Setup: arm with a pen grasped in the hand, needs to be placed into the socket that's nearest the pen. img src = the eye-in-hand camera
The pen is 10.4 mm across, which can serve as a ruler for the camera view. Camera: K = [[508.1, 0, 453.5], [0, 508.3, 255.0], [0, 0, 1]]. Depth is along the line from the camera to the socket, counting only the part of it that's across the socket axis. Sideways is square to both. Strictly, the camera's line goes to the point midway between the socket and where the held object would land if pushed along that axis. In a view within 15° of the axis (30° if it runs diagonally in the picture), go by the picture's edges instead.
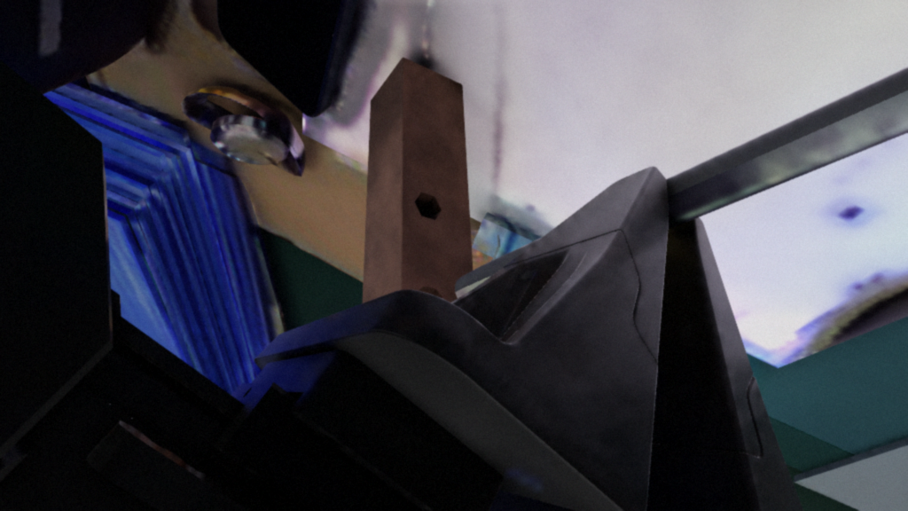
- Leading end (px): [465, 292]
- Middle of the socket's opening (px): [429, 303]
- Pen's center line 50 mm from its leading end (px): [595, 235]
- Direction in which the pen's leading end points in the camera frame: [-0.58, 0.31, 0.75]
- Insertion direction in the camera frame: [-0.56, 0.37, 0.74]
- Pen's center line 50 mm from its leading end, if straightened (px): [590, 224]
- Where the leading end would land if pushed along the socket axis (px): [434, 309]

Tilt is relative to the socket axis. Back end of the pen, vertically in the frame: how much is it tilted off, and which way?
3°, down

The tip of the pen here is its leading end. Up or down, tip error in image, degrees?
Up 3°

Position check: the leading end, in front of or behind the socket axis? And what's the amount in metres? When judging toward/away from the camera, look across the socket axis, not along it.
Behind, 0.0004 m
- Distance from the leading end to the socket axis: 0.0025 m
